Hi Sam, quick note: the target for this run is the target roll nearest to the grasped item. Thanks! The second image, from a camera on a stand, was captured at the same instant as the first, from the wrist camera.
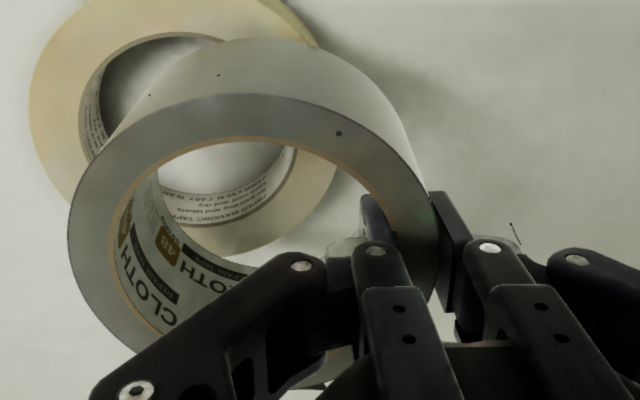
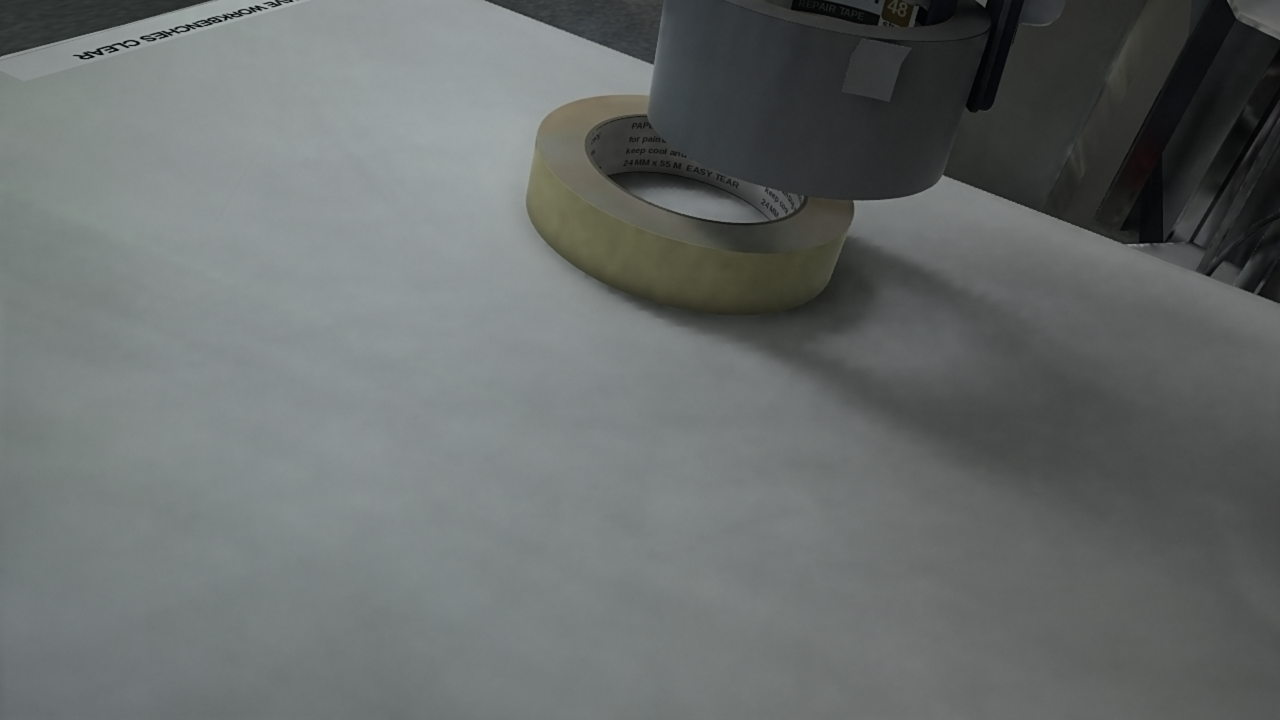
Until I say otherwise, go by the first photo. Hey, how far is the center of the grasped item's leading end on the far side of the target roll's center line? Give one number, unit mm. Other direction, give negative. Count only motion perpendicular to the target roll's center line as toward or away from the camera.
0.9
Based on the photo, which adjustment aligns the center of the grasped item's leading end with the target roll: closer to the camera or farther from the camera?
closer
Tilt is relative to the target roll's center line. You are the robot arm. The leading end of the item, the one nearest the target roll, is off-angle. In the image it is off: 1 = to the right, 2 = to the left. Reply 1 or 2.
1
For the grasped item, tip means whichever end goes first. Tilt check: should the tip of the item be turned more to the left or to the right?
left
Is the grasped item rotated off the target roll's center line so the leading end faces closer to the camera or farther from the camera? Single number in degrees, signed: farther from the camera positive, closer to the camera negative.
1
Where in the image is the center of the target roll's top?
x=191, y=140
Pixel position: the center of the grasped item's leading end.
x=268, y=182
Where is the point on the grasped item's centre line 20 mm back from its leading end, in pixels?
x=264, y=212
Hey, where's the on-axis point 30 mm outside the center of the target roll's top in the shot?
x=181, y=180
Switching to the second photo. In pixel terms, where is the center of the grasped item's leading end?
x=795, y=132
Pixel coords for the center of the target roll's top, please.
x=697, y=165
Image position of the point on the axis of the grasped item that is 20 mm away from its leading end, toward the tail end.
x=809, y=75
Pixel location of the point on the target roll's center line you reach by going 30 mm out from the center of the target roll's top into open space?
x=719, y=86
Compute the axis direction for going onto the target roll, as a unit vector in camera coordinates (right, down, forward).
[-0.21, 0.79, 0.57]
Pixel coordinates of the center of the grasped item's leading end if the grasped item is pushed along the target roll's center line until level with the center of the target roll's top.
x=775, y=192
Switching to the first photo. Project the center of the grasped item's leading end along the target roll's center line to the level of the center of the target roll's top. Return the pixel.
x=267, y=151
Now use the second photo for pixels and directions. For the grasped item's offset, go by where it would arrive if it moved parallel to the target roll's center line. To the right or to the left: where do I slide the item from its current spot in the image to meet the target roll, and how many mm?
To the left, 29.1 mm
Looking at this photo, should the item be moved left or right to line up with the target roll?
It should be moved left.
